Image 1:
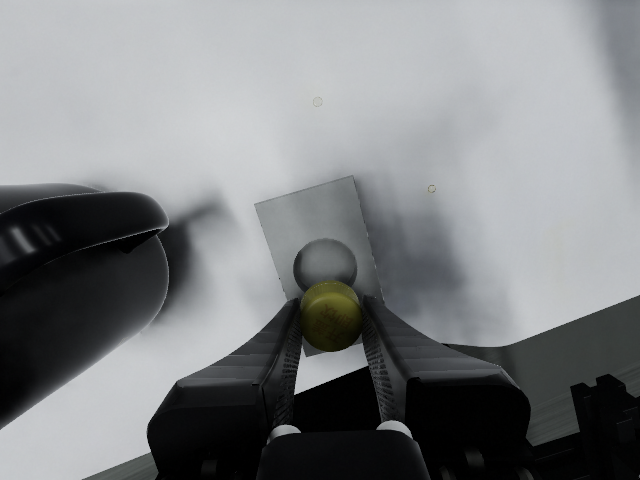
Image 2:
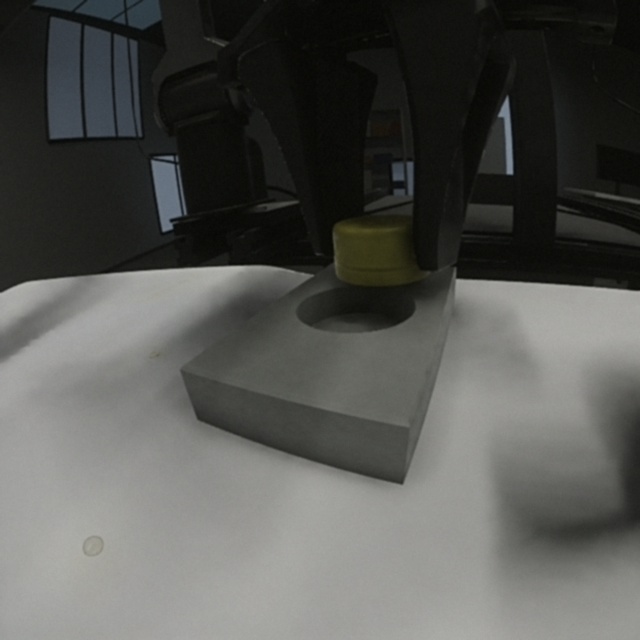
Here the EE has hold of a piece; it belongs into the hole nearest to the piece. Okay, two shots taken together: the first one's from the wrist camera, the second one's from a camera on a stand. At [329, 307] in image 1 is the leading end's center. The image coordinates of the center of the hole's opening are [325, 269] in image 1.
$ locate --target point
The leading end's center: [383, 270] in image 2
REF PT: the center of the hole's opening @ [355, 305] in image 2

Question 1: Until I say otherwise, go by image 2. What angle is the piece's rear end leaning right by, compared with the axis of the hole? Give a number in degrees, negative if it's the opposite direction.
-1
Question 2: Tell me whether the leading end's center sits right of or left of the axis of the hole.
Right
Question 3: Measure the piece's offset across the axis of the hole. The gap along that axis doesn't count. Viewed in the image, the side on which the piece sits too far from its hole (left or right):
Right
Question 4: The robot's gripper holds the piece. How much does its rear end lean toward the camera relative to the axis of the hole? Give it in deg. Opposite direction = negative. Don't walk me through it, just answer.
+1
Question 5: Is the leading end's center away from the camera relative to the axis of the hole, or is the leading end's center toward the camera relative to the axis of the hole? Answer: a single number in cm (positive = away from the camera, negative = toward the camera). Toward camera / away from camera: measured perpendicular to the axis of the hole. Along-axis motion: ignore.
+1.73
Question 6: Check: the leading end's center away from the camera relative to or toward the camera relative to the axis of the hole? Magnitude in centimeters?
1.73 cm away
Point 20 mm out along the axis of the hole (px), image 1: [326, 284]
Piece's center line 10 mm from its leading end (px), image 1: [330, 317]
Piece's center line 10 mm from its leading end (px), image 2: [381, 240]
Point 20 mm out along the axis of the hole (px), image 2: [351, 236]
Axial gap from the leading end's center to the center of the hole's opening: 0.52 cm
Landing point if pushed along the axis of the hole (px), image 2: [383, 285]
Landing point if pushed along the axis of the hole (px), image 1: [329, 303]
